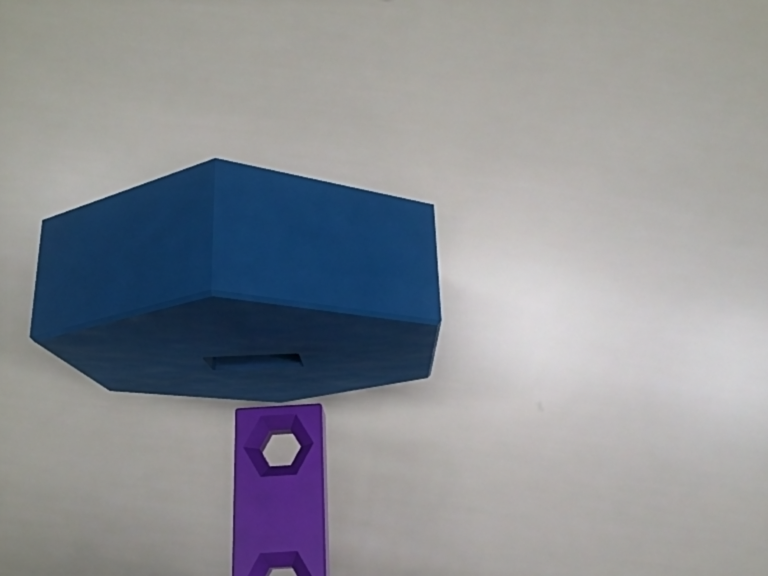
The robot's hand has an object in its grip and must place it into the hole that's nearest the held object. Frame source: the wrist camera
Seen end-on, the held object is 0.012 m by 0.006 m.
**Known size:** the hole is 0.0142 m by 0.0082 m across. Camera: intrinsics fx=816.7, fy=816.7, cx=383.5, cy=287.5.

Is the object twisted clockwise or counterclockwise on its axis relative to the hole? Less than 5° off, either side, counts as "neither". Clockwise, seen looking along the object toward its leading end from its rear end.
neither
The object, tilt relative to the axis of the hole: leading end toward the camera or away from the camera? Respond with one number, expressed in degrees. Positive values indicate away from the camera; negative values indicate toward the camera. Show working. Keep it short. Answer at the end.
If it were straight, the object would be seen about 79° from end-on
It's seen about 75° from end-on
Its rear end leans 79 - 75 = 4° toward the camera, so its leading end points away from the camera
So: 4
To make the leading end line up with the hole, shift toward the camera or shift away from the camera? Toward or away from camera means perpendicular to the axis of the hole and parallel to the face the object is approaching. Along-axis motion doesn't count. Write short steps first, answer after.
Leading end at (281, 410), hole at (254, 362)
Gap along the axis ≈ 8.8 mm
Pushed straight in, it lands at (281, 350)
Its miss has a component of 11.2 px toward the camera
Scale that way ≈ 1.72 px/mm
Offset = 11.2 / 1.72 = 6.5 mm
So: away
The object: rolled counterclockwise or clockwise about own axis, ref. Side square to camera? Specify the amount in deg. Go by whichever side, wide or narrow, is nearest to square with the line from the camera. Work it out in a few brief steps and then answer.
Across its leading end, its midline runs from (238, 413) to (323, 408)
Square to the camera, that would run from (238, 411) to (323, 410)
So it's rolled about 8° counterclockwise
So: counterclockwise, 8°
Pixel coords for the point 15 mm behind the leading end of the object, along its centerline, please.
(281, 520)
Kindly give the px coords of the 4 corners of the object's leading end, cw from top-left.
(234, 407), (321, 402), (325, 413), (242, 418)
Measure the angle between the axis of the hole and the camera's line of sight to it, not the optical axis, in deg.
76°
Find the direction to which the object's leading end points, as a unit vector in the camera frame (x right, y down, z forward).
[-0.05, -0.91, 0.40]
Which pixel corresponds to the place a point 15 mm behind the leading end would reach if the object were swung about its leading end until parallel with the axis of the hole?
(281, 521)
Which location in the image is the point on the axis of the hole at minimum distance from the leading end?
(253, 419)
